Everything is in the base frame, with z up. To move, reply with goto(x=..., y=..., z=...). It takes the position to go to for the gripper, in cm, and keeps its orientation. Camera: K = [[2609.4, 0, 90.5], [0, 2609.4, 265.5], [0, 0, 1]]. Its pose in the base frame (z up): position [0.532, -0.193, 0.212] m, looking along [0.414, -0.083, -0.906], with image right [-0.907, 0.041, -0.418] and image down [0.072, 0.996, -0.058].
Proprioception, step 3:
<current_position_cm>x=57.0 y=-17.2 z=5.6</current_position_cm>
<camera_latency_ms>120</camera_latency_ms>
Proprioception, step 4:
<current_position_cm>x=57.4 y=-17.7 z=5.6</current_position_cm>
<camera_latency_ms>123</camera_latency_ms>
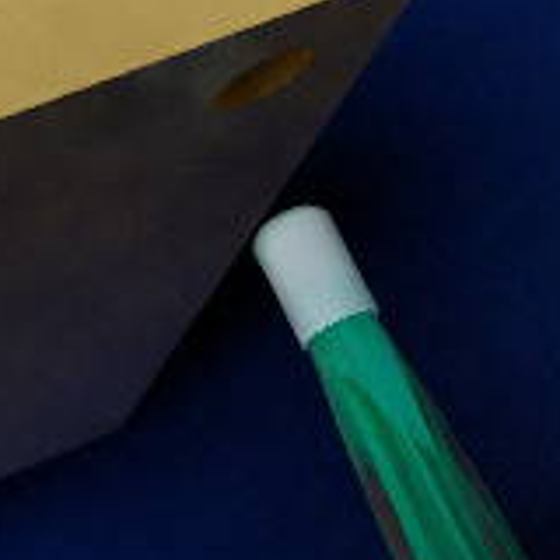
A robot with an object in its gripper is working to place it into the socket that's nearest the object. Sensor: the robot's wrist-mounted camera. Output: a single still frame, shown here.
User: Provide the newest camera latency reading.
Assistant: 123 ms
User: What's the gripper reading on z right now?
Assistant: 5.6
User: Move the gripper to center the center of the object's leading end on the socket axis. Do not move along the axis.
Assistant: goto(x=56.9, y=-17.9, z=6.4)
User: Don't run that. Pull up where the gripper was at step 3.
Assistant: x=57.0 y=-17.2 z=5.6
